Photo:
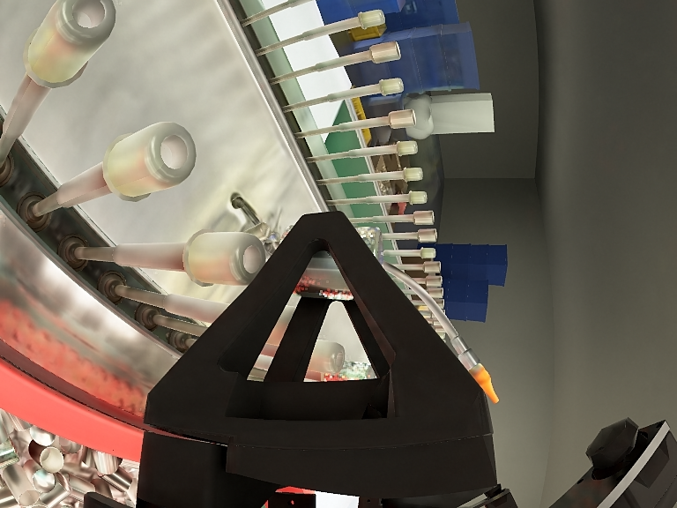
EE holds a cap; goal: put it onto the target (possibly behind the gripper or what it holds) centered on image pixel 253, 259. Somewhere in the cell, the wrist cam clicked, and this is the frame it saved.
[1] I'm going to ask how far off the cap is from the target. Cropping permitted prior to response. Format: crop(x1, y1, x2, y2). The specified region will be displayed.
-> crop(180, 170, 440, 430)
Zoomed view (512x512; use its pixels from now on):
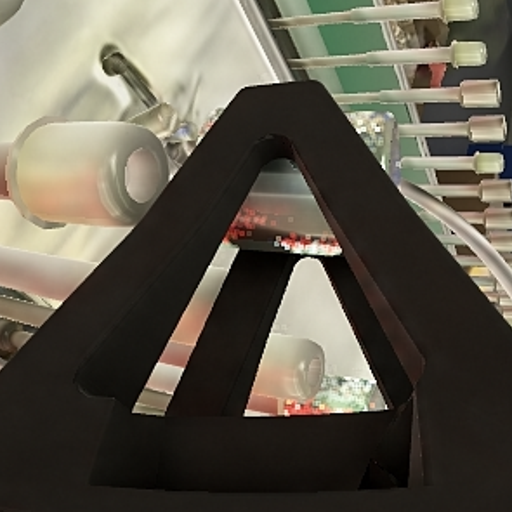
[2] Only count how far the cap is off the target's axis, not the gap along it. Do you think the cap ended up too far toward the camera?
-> No
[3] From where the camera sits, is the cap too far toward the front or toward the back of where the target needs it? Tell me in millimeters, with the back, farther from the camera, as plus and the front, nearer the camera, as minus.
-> +5.5 mm
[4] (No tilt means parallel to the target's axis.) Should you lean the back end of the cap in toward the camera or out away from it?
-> toward
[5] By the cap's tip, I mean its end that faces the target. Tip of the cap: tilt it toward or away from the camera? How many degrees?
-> Away, 13°
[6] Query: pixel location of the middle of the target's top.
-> [144, 175]
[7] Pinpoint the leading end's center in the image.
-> [218, 177]
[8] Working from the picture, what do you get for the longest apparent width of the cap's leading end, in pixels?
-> 139 px
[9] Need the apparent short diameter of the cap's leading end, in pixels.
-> 48 px
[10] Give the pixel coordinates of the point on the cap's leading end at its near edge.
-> [192, 176]
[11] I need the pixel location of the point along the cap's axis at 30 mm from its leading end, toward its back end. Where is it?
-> [381, 185]
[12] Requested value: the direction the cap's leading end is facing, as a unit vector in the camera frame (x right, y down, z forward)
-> [-0.98, -0.04, 0.20]
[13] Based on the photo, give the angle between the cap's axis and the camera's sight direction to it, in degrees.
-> 70 deg
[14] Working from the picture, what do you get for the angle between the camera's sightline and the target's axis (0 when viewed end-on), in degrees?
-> 50 deg
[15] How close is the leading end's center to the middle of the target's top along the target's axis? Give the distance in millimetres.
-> 13.3 mm
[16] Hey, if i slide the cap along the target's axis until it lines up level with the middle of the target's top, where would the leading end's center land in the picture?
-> [162, 175]
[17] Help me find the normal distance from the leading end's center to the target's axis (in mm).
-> 5.5 mm
